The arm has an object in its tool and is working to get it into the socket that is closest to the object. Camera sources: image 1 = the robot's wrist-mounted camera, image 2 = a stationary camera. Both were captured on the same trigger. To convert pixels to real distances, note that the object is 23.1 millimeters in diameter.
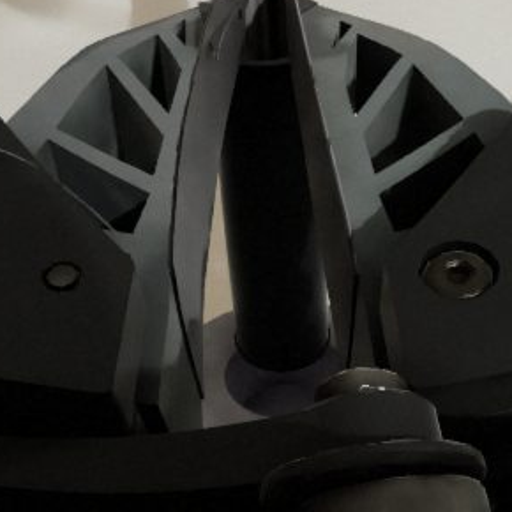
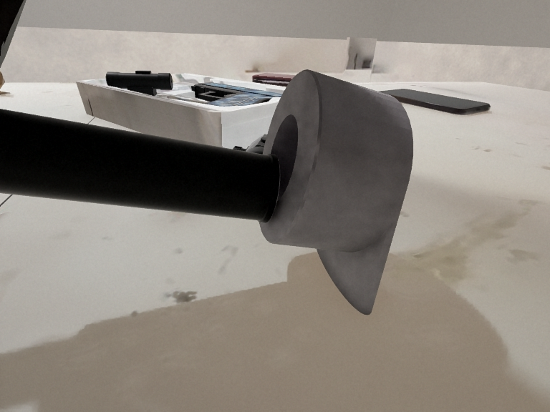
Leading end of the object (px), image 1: [282, 340]
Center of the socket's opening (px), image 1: [285, 373]
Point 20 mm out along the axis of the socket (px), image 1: [282, 320]
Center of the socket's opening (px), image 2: [280, 159]
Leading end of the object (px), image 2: [269, 189]
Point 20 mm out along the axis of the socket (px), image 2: [218, 146]
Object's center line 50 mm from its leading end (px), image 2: [103, 165]
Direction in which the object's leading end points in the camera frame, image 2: [0.95, 0.12, 0.28]
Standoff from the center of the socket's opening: 1 mm
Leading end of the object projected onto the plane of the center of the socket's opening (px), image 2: [271, 189]
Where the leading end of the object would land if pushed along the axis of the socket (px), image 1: [282, 342]
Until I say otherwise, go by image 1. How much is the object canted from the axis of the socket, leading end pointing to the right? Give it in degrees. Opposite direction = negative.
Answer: 0
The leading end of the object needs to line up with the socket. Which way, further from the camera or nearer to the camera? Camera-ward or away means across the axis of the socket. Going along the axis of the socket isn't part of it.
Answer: Nearer
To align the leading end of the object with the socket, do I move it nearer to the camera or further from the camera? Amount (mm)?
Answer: Nearer, 11 mm
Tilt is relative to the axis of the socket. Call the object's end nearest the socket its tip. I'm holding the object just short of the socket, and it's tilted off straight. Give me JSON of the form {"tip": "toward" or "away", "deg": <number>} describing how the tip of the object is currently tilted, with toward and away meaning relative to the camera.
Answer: {"tip": "toward", "deg": 2}
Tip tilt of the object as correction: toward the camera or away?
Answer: As correction, the tip should be tilted 2° away from the camera.
